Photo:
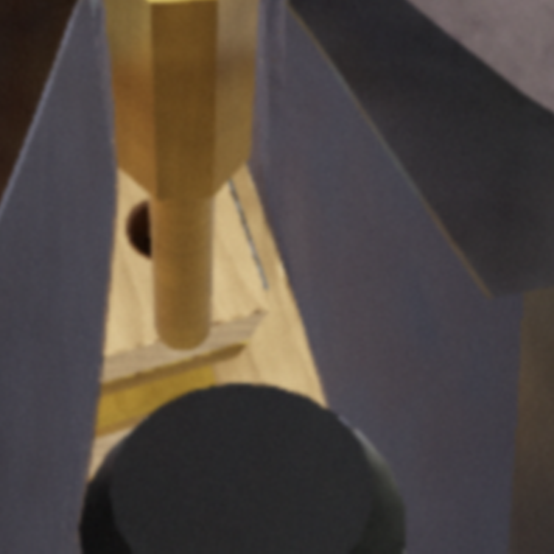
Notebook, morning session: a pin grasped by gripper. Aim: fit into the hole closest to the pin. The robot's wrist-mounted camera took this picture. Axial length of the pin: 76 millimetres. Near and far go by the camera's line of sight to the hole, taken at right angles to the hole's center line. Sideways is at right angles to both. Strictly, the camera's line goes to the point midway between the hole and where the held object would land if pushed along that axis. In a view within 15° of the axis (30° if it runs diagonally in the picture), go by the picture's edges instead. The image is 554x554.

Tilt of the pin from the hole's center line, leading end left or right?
Right

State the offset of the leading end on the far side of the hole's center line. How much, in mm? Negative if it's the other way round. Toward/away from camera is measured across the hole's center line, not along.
-19.5

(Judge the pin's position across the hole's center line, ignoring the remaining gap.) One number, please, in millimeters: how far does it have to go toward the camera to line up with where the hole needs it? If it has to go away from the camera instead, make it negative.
-19.5 mm
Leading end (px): (182, 327)
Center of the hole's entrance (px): (156, 228)
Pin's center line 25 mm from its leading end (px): (182, 224)
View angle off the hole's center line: 23°
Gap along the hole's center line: 27.7 mm
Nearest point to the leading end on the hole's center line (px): (200, 138)
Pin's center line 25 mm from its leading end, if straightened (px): (233, 240)
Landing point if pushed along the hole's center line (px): (137, 403)
